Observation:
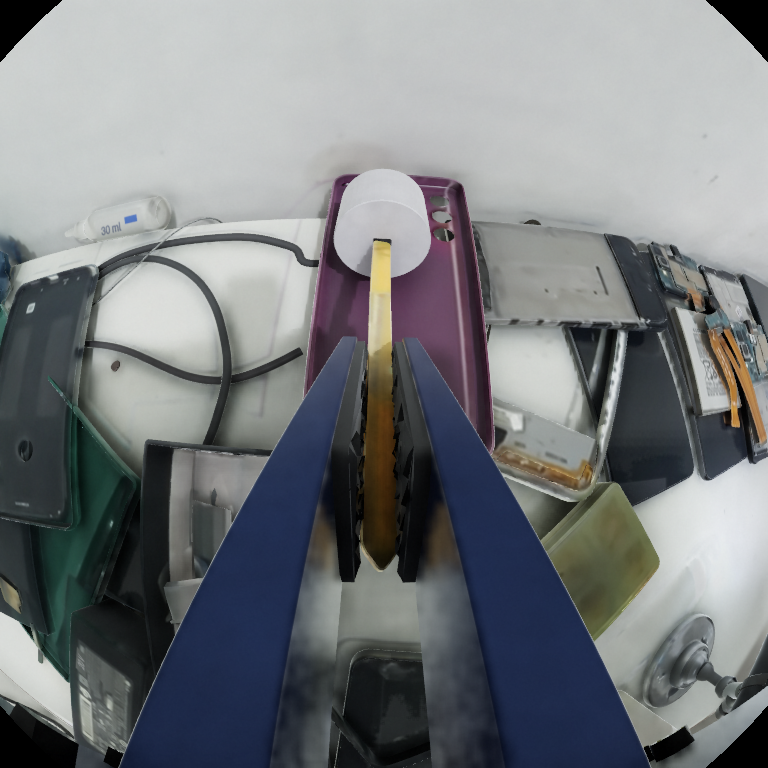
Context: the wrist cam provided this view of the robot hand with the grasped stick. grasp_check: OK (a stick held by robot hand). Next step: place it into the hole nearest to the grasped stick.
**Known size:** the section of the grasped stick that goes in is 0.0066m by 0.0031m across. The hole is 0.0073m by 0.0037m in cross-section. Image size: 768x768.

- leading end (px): x=381, y=244
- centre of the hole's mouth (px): x=382, y=242
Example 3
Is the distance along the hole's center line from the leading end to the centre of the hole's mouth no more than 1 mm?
yes
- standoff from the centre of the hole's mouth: 0.4 mm
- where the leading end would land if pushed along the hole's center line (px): x=381, y=243
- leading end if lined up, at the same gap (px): x=382, y=243
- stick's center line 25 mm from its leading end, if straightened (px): x=380, y=286
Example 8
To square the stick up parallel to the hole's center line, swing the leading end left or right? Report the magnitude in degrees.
0°
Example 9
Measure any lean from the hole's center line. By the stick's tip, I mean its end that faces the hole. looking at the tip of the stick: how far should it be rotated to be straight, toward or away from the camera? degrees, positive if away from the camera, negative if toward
-7°
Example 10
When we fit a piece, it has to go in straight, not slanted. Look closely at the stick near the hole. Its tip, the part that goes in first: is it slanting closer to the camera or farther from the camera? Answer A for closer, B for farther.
B
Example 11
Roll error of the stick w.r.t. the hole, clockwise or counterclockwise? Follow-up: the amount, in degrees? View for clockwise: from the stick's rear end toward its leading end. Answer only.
6° clockwise
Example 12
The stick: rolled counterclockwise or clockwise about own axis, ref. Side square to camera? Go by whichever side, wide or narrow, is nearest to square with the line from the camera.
clockwise
